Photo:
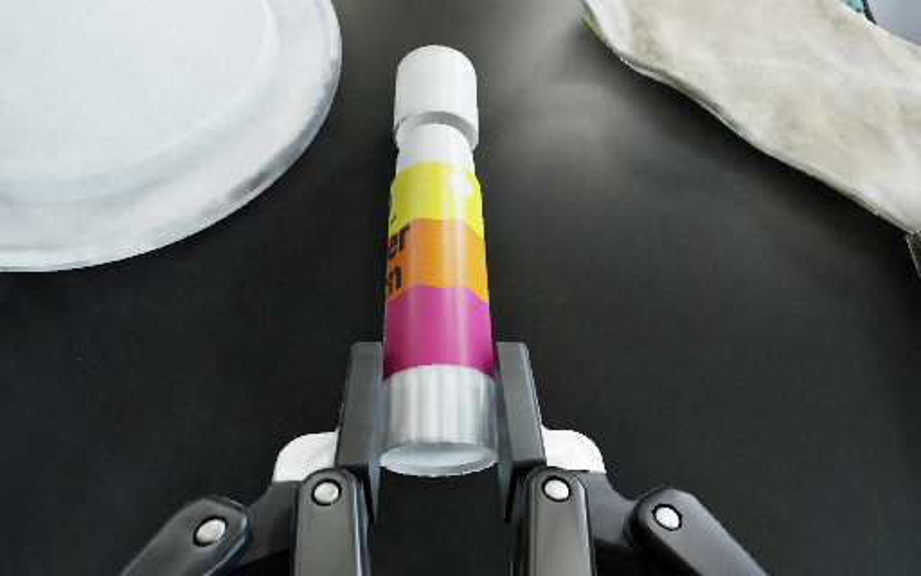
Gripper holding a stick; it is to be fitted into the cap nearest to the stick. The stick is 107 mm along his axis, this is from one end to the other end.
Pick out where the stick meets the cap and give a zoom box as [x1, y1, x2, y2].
[230, 0, 670, 440]
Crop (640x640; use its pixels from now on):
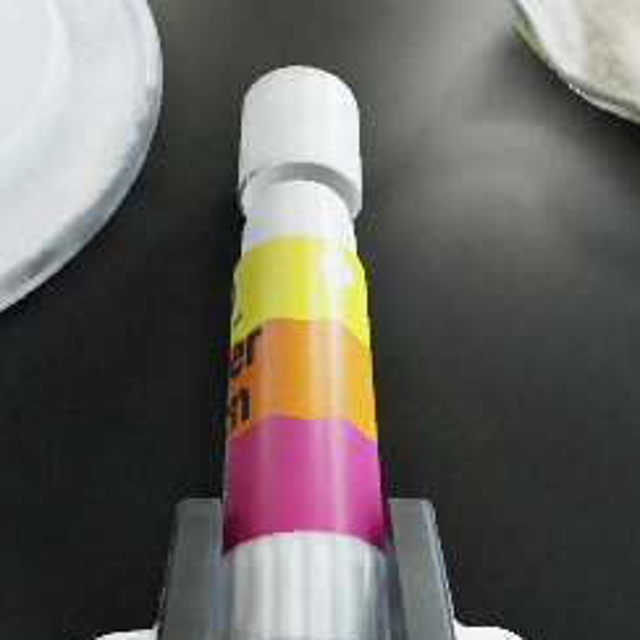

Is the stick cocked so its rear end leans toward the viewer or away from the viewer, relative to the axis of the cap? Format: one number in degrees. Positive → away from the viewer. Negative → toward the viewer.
-9

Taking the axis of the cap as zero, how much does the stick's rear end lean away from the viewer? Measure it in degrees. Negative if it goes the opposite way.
-9

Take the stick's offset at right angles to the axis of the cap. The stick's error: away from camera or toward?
Toward the camera.

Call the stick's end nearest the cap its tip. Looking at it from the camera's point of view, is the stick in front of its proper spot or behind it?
front

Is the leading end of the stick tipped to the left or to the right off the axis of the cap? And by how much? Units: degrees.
left, 1 degree

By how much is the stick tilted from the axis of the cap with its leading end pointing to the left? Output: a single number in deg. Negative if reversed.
1
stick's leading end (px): (298, 218)
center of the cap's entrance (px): (299, 202)
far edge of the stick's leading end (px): (298, 255)
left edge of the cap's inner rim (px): (242, 200)
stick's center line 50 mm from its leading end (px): (300, 389)
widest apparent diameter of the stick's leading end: 100 px
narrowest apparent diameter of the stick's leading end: 76 px
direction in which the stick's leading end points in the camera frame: [-0.03, -0.84, 0.55]
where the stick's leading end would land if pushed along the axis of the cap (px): (298, 195)
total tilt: 9 degrees
